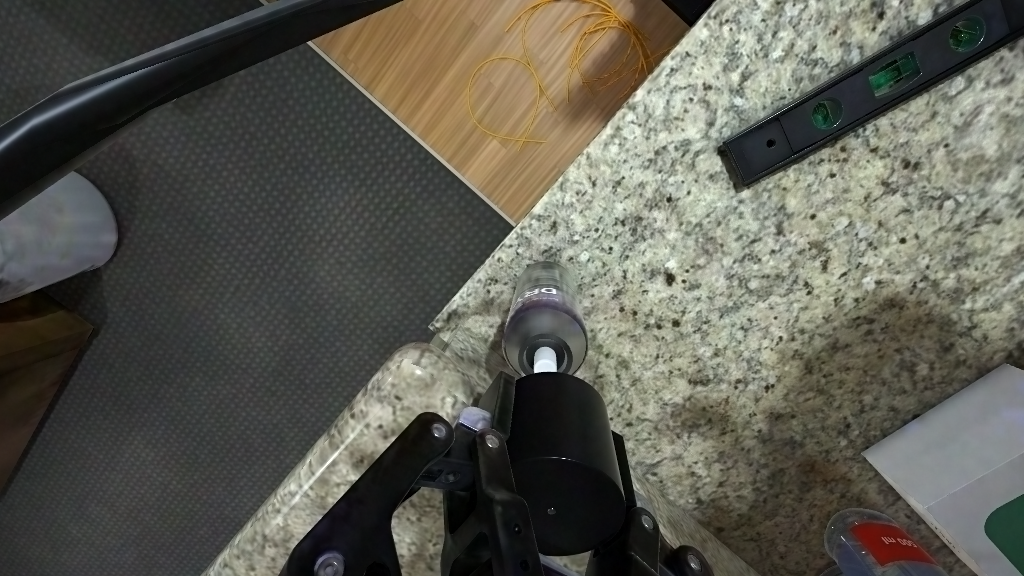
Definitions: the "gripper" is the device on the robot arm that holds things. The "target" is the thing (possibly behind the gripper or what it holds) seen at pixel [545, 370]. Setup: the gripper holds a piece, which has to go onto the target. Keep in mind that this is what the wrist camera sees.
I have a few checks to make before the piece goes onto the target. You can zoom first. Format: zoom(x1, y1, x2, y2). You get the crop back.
zoom(450, 330, 660, 540)
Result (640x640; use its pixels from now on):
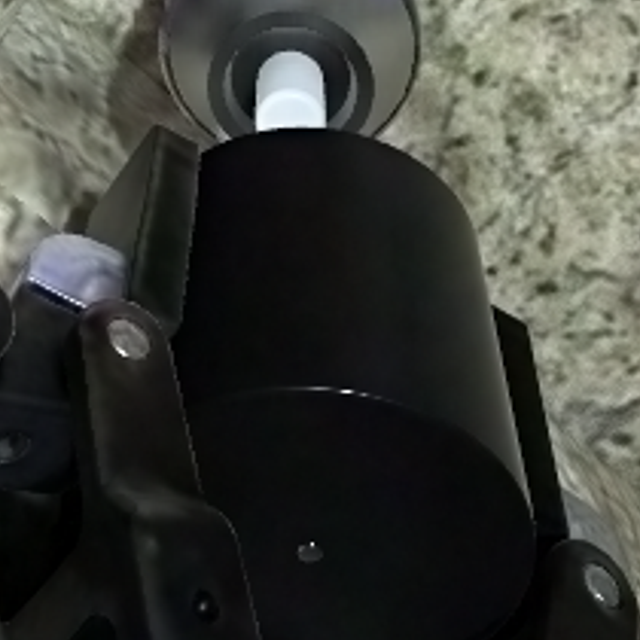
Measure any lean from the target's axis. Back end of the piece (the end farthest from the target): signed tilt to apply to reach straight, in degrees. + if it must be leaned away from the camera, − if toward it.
-9°
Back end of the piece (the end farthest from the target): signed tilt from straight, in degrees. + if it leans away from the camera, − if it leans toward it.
9°
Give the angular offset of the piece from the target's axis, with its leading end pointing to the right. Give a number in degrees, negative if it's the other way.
0
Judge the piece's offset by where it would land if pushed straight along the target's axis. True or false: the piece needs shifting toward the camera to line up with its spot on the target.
True
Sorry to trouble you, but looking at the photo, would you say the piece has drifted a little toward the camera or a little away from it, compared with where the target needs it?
away
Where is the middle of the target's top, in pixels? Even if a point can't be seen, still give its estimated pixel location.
(290, 124)
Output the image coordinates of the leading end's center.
(305, 266)
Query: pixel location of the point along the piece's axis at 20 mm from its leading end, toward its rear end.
(307, 372)
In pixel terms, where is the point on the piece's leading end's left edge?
(135, 263)
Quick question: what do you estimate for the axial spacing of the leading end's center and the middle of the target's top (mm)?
27.0 mm
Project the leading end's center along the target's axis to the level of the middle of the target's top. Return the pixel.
(303, 175)
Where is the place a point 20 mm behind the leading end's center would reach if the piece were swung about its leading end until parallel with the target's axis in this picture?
(307, 353)
